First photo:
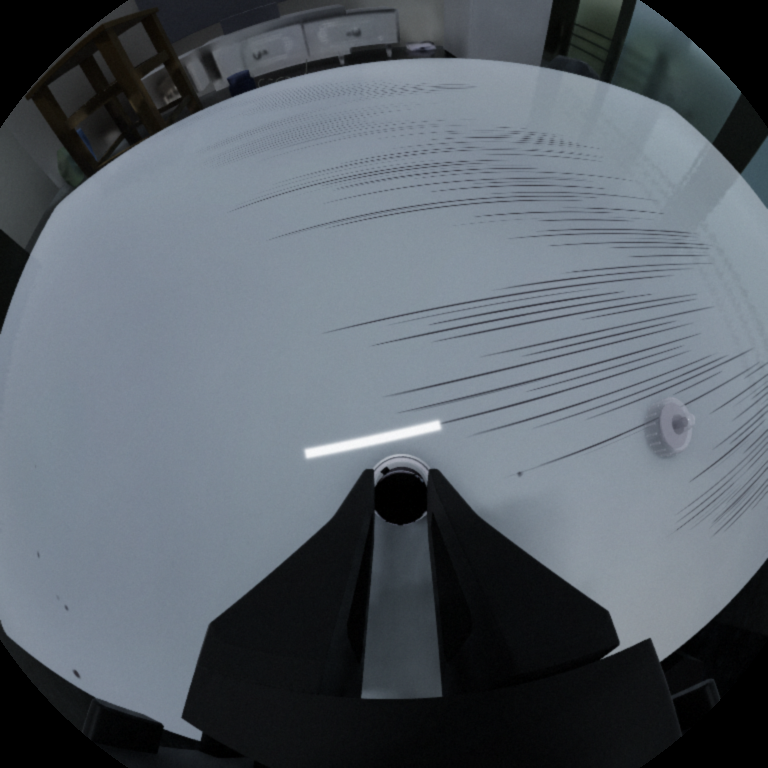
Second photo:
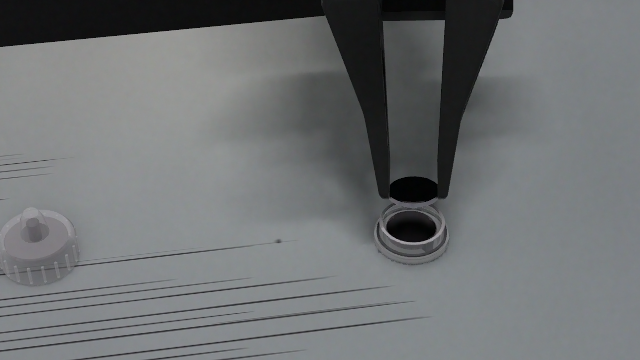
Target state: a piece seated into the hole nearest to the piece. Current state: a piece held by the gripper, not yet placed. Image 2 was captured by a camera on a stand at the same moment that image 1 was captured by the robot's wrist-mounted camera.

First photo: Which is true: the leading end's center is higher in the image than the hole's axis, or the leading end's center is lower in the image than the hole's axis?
lower
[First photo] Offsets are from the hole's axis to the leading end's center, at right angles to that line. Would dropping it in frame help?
No
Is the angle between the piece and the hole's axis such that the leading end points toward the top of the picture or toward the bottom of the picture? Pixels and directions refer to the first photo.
up
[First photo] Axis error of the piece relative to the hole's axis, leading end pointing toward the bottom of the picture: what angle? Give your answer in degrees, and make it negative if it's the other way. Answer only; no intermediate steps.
-12
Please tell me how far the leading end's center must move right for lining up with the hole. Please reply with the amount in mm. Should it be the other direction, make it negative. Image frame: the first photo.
0
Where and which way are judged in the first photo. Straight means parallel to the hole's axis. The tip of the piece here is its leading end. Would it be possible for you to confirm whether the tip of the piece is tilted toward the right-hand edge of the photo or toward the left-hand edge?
It is tilted toward the left-hand edge.
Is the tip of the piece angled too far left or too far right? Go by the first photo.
Too far left
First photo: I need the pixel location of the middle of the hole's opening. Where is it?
[401, 489]
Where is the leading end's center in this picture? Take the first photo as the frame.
[400, 497]
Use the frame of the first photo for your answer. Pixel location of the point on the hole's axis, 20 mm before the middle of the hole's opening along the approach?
[400, 491]
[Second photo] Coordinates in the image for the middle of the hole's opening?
[412, 221]
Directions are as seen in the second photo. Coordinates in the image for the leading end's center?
[413, 196]
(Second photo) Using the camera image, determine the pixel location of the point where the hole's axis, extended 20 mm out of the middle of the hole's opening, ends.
[414, 183]
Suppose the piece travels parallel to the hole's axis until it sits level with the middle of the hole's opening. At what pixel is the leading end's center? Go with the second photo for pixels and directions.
[412, 217]
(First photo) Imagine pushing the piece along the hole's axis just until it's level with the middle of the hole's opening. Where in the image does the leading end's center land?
[401, 495]
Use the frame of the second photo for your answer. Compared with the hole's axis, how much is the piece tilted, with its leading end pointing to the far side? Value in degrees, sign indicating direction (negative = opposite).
-12
